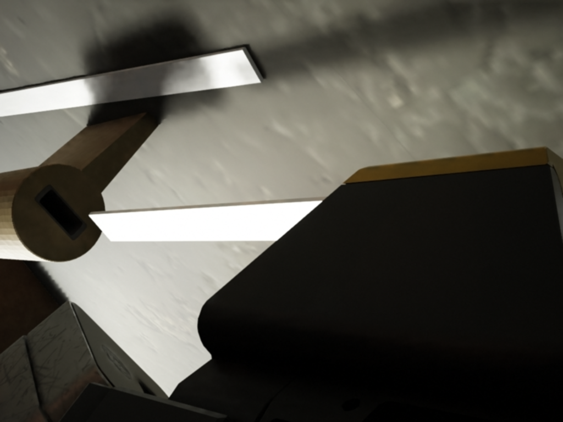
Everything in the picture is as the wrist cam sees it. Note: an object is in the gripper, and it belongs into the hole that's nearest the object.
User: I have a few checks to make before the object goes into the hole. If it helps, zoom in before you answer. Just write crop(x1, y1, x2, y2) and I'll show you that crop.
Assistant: crop(0, 130, 170, 300)
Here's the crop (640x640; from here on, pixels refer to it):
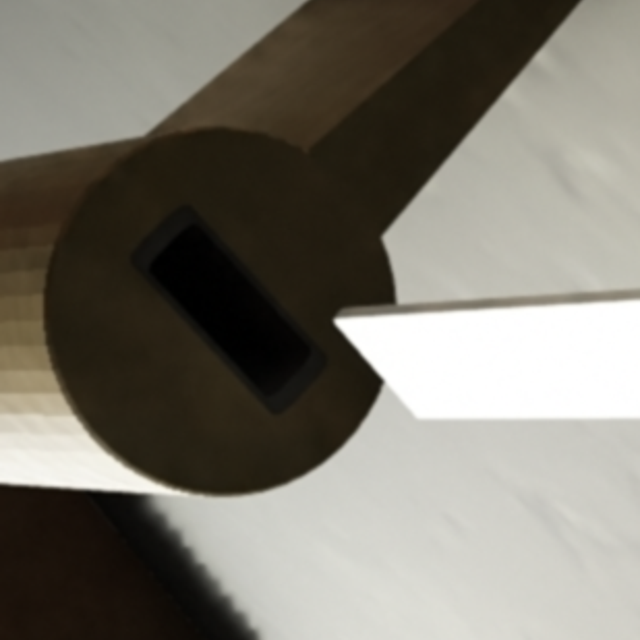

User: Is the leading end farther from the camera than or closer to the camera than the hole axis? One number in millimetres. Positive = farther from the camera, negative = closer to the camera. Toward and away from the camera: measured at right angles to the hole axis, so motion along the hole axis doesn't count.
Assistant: 5.9

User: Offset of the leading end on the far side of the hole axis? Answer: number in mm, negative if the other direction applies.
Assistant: 5.9
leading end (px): (382, 363)
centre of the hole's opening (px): (231, 311)
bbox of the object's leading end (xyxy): [332, 306, 431, 419]
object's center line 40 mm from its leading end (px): (609, 356)
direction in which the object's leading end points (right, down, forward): [-0.70, 0.03, 0.71]
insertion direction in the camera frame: [-0.69, 0.03, 0.72]
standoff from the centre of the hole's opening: 21.0 mm
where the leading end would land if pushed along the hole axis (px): (285, 365)
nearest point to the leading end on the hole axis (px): (327, 306)
